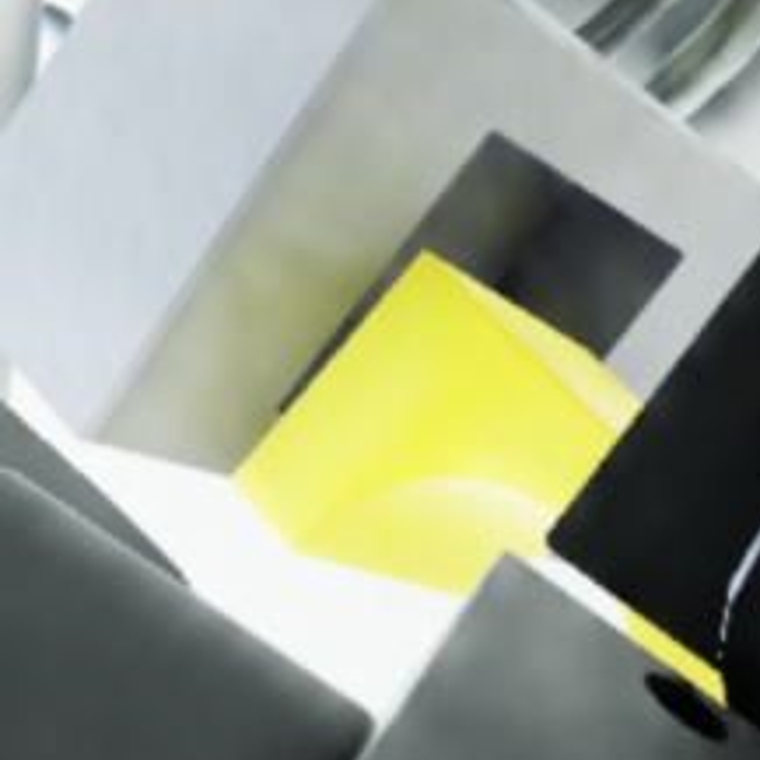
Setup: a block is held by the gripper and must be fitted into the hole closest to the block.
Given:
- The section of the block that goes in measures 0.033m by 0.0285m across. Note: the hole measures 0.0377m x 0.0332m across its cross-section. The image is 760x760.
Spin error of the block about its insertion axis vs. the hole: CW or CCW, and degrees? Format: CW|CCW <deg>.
CW 4
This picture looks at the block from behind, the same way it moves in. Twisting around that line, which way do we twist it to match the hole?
Counterclockwise.
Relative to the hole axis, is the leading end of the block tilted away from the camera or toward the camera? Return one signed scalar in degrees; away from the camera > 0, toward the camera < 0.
-1
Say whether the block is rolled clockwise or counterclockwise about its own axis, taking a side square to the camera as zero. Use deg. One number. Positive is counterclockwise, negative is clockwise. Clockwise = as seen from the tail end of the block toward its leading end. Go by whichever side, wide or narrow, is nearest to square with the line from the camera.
+13
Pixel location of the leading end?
[421, 410]
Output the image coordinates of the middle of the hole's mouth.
[497, 326]
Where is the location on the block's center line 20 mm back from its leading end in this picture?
[543, 534]
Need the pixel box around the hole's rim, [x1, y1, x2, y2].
[276, 121, 686, 485]
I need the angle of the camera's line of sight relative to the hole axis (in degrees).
53
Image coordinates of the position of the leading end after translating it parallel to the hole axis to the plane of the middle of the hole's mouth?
[413, 401]
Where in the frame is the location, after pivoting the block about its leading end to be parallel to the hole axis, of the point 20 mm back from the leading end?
[541, 534]
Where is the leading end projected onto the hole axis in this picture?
[505, 334]
